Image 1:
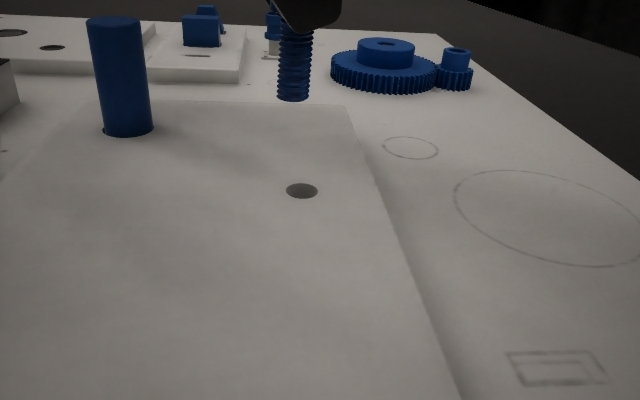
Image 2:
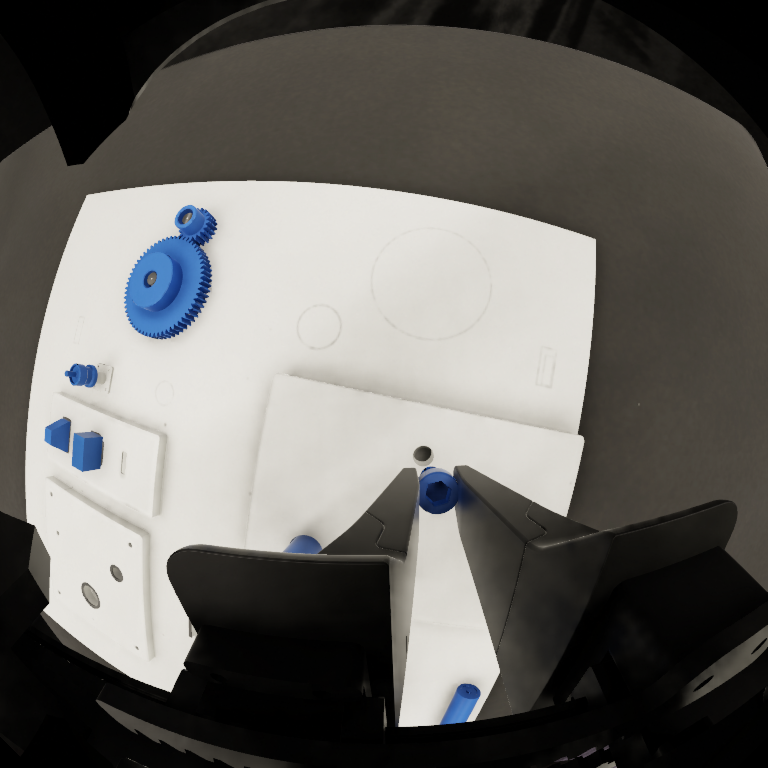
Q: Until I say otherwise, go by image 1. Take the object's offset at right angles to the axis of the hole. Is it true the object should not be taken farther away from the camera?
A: No
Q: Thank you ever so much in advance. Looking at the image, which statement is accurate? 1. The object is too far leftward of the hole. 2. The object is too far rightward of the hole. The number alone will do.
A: 1
